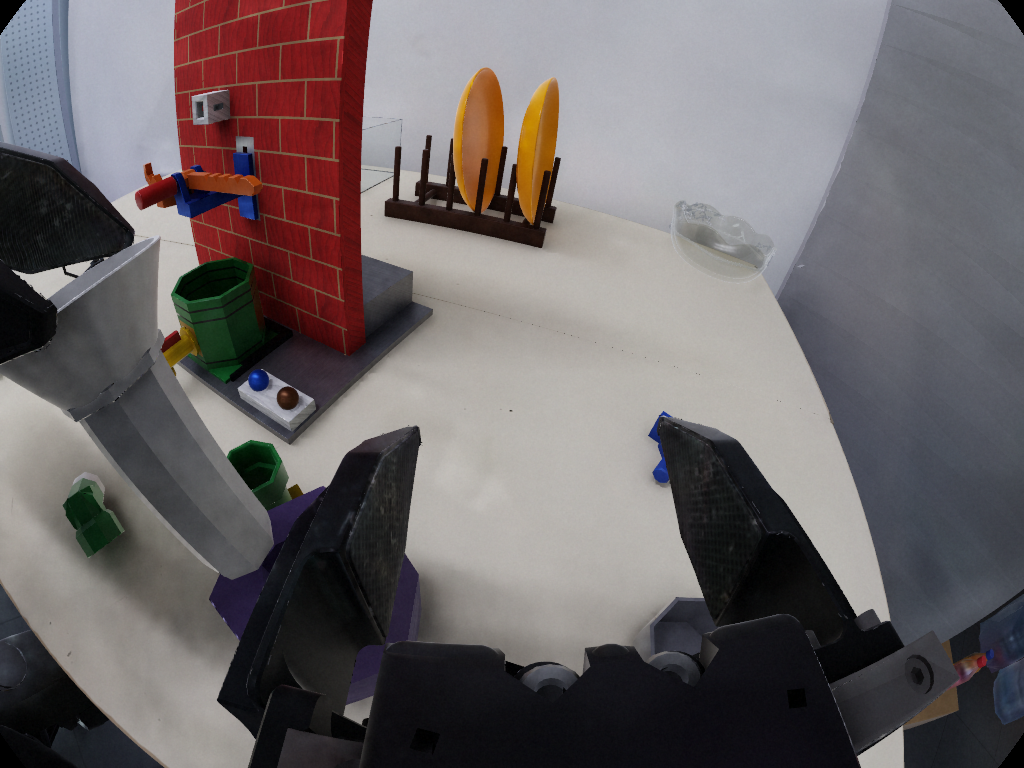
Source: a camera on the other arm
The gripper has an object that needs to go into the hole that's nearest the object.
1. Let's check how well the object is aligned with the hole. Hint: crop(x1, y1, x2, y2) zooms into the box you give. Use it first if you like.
crop(0, 190, 460, 650)
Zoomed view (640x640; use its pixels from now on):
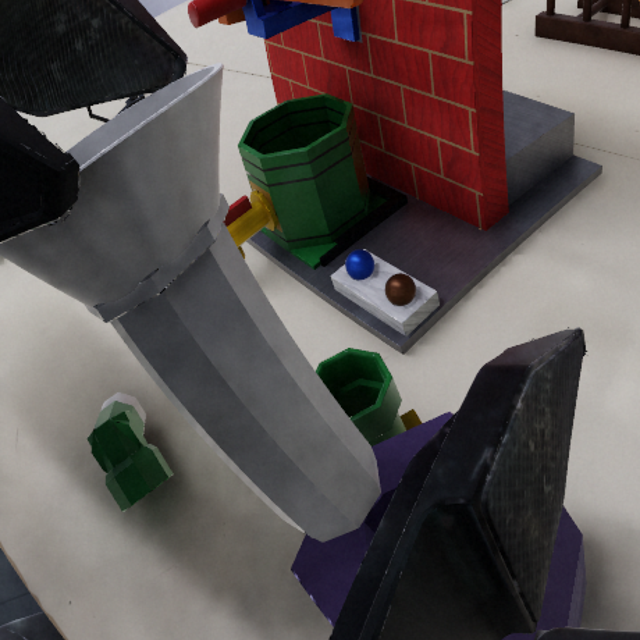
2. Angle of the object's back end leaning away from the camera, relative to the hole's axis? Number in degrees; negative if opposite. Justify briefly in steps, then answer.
If it were straight, the object would be seen about 53° from end-on
It's seen about 48° from end-on
Its back end leans 53 - 48 = 5° toward the camera, so its leading end points away from the camera
Answer: -5
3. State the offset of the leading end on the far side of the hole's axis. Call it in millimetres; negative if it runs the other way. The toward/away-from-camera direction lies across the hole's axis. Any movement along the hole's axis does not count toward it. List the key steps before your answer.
Leading end at (337, 494), hole at (403, 520)
Gap along the axis ≈ 27.8 mm
Pushed straight in, it lands at (406, 565)
Its miss has a component of 34.5 px toward the camera
Scale that way ≈ 2.99 px/mm
Offset = 34.5 / 2.99 = 11.5 mm
Answer: -11.5
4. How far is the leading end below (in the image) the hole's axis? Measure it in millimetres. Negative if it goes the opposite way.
7.5
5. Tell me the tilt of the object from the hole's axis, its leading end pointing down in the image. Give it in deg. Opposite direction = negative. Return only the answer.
-1
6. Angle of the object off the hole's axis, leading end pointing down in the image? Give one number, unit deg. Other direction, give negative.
-1
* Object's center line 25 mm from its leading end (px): (265, 413)
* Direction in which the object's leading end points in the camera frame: [0.10, 0.78, 0.61]
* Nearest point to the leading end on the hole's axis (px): (341, 446)
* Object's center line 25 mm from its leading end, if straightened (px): (263, 406)
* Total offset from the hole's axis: 13.8 mm
